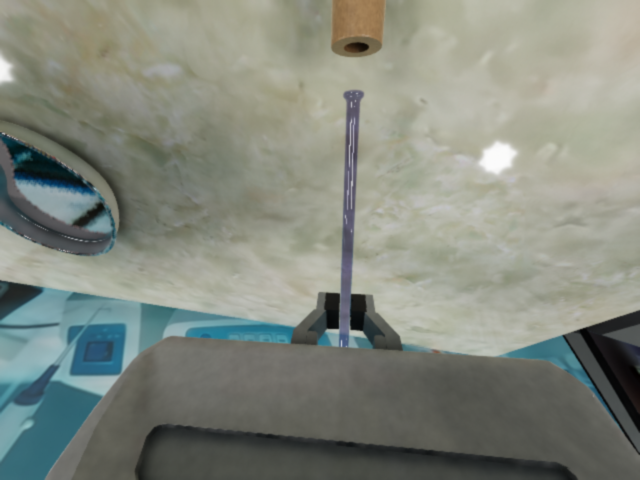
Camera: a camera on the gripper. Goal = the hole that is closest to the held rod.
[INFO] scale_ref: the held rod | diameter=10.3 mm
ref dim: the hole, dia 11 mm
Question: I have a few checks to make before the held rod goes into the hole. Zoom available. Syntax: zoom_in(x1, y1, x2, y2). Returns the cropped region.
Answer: zoom_in(240, 0, 430, 190)
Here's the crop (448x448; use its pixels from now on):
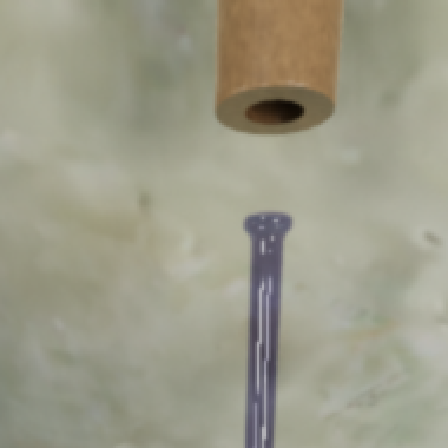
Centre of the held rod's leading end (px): (268, 214)
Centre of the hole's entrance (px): (274, 112)
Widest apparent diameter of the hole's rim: 60 px
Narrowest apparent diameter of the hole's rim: 24 px
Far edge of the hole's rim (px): (273, 124)
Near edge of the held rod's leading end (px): (268, 208)
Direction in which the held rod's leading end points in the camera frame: [0.00, -0.94, -0.35]
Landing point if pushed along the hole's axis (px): (272, 122)
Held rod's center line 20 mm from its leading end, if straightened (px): (263, 321)

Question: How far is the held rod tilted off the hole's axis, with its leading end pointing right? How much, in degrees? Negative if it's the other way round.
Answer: -1

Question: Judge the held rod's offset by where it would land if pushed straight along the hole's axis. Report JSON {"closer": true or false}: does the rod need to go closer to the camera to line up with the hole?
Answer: {"closer": true}

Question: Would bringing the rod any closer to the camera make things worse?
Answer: No
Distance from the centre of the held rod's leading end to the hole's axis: 4.5 mm
